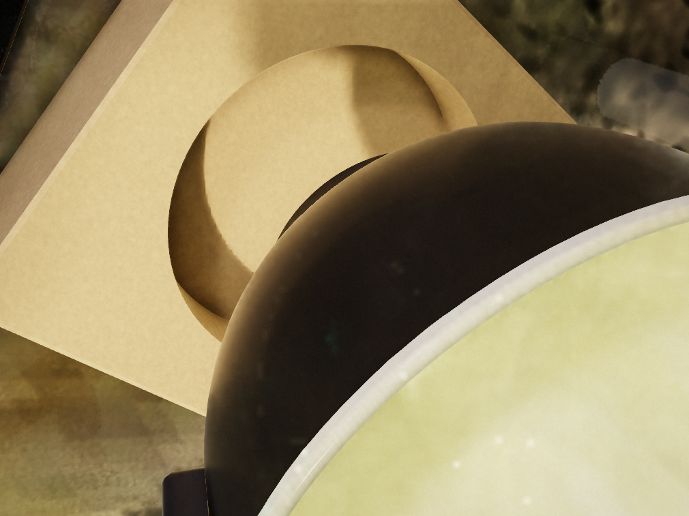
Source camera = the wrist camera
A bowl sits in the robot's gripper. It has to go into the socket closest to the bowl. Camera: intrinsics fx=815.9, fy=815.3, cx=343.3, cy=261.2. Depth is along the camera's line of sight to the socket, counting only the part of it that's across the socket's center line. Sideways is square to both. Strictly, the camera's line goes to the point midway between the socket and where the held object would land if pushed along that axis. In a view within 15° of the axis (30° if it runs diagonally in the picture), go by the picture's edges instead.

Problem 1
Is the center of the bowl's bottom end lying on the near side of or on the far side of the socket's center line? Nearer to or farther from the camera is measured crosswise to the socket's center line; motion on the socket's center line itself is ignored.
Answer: near side
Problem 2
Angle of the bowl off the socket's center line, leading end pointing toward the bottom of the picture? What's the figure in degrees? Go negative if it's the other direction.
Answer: -6
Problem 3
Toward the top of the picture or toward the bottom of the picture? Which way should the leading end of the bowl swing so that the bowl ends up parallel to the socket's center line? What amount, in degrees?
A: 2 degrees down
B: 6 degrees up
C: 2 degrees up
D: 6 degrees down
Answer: D
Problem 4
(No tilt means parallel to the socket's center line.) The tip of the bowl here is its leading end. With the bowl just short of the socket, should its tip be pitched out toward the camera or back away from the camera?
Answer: Back away from the camera
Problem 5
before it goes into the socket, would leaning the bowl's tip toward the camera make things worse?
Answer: yes
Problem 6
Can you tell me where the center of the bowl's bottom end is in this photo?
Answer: (378, 255)
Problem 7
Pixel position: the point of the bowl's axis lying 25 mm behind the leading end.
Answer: (437, 330)
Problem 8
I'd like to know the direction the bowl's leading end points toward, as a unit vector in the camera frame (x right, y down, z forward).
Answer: [-0.42, -0.58, 0.69]
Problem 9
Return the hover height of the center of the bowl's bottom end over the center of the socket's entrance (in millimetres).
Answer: 38.8
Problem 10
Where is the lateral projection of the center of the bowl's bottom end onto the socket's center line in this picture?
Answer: (408, 284)
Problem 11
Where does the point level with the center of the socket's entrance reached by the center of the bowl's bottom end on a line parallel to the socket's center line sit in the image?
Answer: (312, 192)
